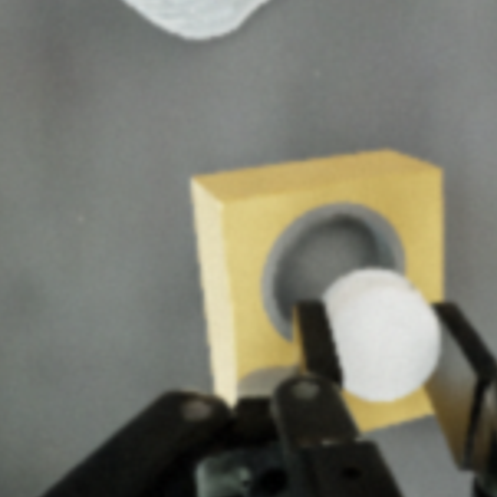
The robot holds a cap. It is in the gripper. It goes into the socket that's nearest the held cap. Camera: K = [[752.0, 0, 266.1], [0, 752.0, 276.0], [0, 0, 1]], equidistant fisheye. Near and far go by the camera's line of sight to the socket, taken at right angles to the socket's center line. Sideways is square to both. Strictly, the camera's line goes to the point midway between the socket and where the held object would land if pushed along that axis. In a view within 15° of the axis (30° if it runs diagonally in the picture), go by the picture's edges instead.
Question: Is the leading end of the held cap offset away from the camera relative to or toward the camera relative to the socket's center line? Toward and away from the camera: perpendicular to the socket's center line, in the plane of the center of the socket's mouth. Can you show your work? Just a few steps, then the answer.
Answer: Leading end at (371, 326), socket at (336, 279)
Gap along the axis ≈ 14.4 mm
Pushed straight in, it lands at (346, 305)
Its miss has a component of 24.2 px away from the camera
Scale that way ≈ 3.51 px/mm
Offset = 24.2 / 3.51 = 6.9 mm
Answer: away

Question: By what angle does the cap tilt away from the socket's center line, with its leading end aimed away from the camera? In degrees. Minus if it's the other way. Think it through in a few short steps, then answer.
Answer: If it were straight, the cap would be seen about 34° from end-on
It's seen about 19° from end-on
Its tail end leans 34 - 19 = 15° toward the camera, so its leading end points away from the camera
Answer: 15

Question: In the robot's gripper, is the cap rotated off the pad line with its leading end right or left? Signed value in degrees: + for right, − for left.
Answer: -1

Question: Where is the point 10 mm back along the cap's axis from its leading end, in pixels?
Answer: (379, 338)

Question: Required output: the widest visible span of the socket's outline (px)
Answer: 132

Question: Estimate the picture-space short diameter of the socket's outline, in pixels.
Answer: 115

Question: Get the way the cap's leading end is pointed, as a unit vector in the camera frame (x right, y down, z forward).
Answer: [-0.05, -0.20, 0.98]

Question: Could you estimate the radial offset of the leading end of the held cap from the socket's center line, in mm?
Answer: 7.6
